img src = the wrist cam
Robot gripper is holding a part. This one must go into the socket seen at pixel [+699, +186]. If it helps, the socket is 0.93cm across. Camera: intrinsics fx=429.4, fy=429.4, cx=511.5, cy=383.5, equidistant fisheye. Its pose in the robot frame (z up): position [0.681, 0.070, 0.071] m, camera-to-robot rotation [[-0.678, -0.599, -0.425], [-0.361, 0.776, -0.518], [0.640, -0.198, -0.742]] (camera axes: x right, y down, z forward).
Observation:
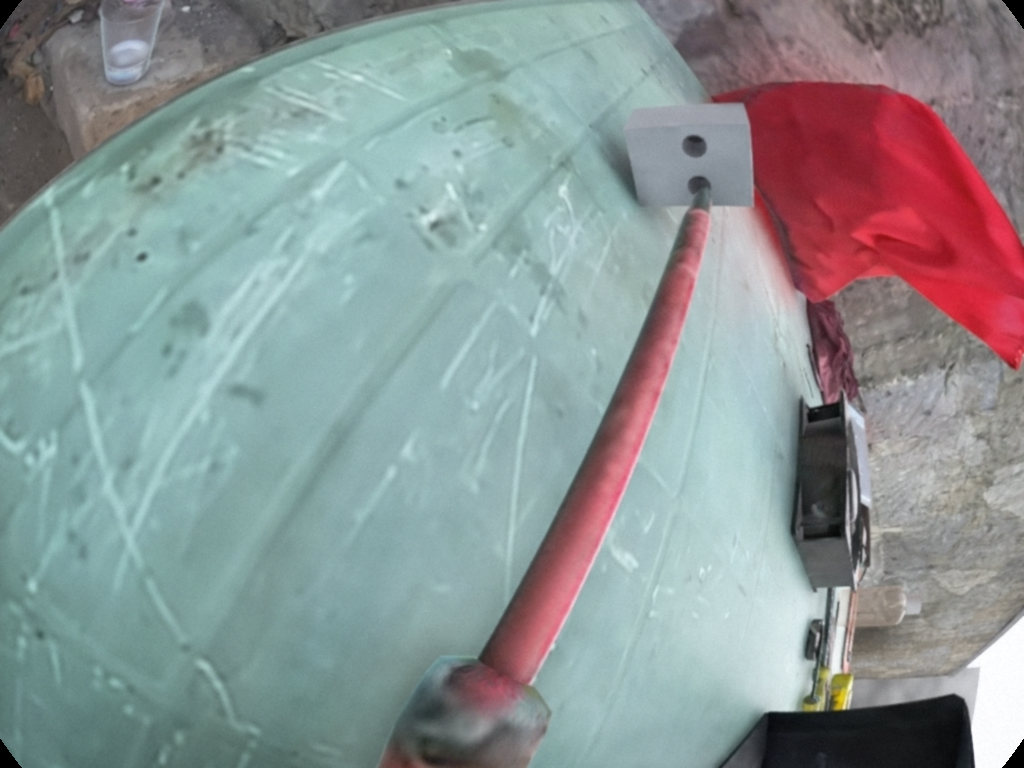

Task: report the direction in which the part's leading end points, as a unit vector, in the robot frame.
[-0.08, -0.99, 0.07]
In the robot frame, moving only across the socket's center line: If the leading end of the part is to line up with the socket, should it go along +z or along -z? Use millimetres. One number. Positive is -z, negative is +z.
6.3
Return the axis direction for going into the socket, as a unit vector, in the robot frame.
[0.00, -1.00, 0.00]
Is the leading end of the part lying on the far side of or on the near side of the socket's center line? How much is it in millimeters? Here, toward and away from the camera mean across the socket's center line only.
7.9 mm to the near side
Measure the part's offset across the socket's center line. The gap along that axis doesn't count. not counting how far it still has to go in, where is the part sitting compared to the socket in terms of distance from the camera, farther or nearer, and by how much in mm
nearer, 7.9 mm
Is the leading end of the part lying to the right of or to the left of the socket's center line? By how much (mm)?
2.3 mm right
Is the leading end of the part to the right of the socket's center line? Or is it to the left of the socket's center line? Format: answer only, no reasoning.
Right
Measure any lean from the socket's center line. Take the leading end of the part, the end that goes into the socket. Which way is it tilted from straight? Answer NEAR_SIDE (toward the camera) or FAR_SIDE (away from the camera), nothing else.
FAR_SIDE
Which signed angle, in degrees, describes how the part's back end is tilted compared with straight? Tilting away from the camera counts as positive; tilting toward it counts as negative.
-2°
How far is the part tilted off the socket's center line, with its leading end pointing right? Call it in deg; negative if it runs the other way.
6
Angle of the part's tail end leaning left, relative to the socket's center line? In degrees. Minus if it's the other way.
6
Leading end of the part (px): (705, 190)
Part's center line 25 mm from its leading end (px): (695, 225)
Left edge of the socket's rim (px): (687, 185)
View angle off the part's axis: 25 deg
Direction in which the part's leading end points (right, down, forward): [0.46, -0.73, 0.50]
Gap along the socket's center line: 18.6 mm
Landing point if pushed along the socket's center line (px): (706, 168)
